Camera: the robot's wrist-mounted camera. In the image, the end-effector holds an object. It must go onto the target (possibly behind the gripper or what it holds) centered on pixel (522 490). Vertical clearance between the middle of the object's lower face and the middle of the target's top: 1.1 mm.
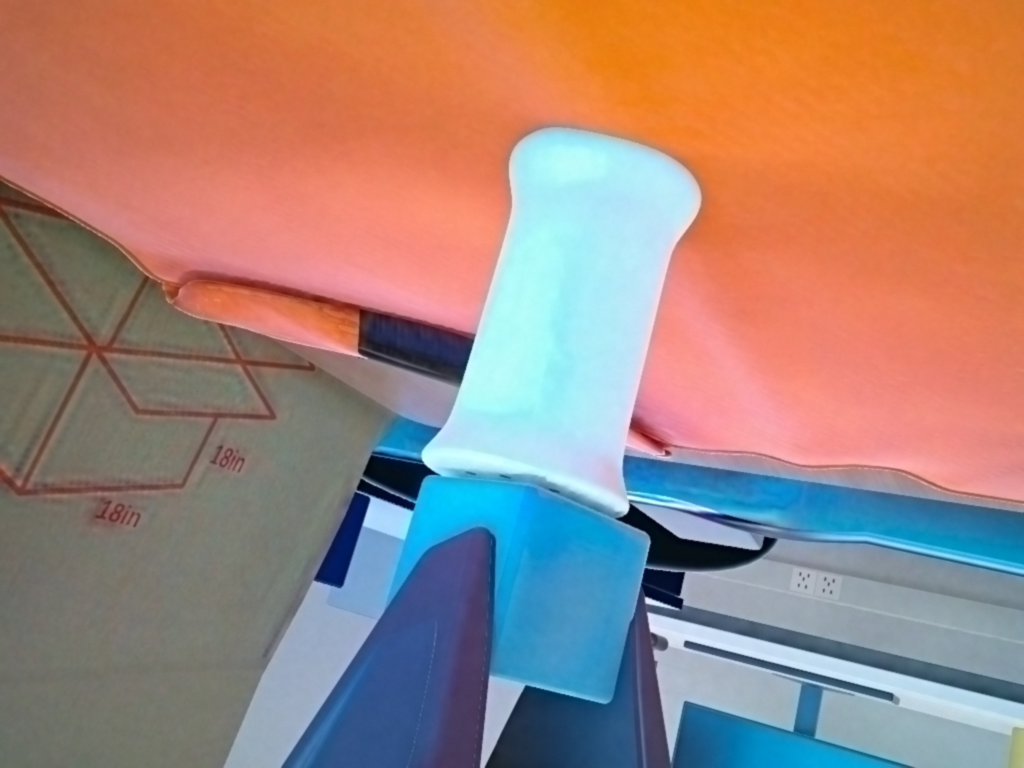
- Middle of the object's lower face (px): (537, 503)
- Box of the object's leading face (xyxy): [421, 472, 656, 534]
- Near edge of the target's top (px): (525, 472)
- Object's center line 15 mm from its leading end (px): (508, 611)
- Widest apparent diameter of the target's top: 214 px
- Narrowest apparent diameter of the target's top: 33 px
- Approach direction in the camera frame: [0.26, -0.93, 0.26]
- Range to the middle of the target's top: 12.6 cm
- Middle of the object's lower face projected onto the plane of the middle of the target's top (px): (539, 495)
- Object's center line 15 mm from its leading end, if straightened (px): (508, 611)
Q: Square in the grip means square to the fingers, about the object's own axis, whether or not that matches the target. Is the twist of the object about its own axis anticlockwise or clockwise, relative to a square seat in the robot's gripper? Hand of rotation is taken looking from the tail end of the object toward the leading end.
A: Clockwise
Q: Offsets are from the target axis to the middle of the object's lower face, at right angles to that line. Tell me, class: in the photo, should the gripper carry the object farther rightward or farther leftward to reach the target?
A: It should carry it farther leftward.
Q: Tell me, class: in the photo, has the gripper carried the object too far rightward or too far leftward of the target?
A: It has carried it too far rightward.
